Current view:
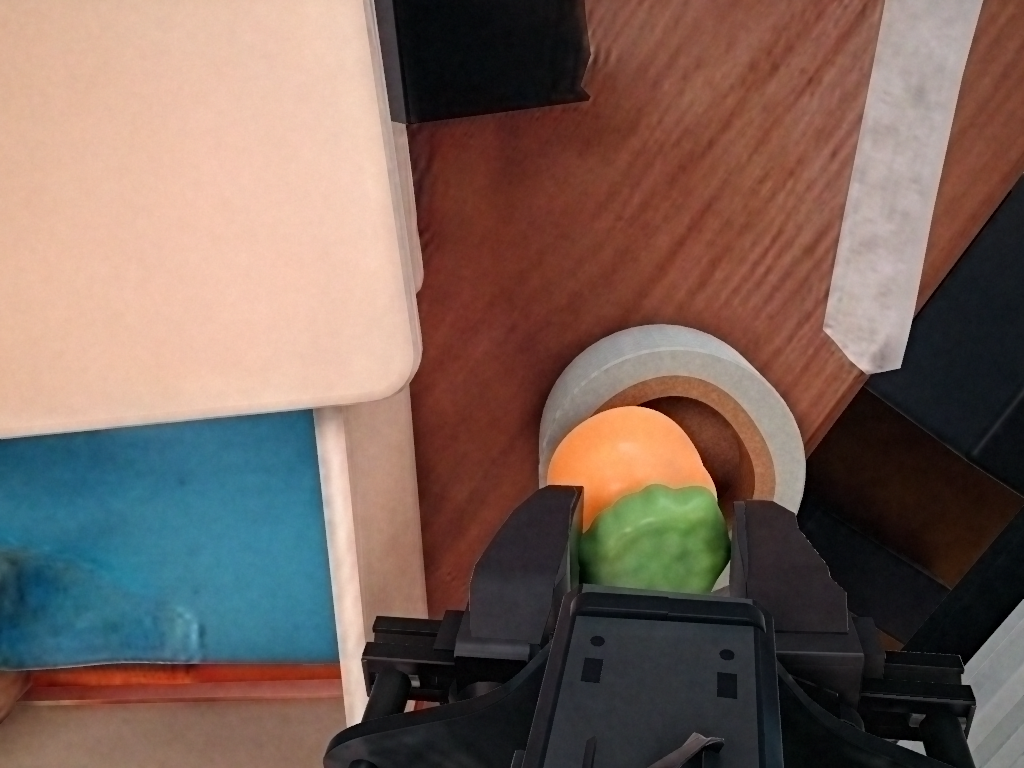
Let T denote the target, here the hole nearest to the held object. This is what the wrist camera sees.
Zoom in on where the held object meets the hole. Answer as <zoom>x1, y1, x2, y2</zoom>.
<zoom>390, 298, 860, 768</zoom>
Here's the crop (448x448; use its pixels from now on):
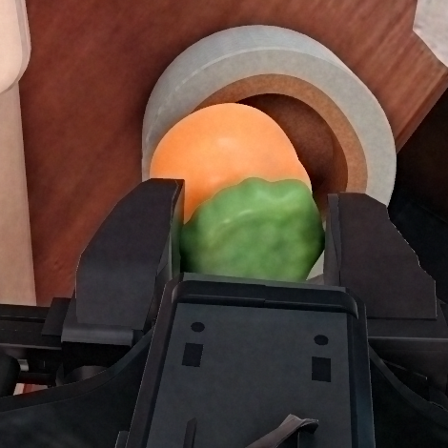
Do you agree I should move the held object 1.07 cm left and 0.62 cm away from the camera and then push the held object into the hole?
No. That move goes the wrong way. Tilt the held object's rear end 2 degrees left and 7 degrees towards the camera, pivoting on its leading end. Move the held object 1.07 cm right and 0.62 cm away from the camera. Then slide it straight in.
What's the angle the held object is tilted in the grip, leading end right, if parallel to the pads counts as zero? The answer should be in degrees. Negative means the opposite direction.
-10
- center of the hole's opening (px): [268, 171]
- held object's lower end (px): [225, 172]
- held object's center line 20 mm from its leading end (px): [239, 210]
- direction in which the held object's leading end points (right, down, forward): [-0.04, -0.34, 0.94]
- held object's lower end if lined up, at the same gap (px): [272, 182]
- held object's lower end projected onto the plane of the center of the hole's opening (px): [222, 162]
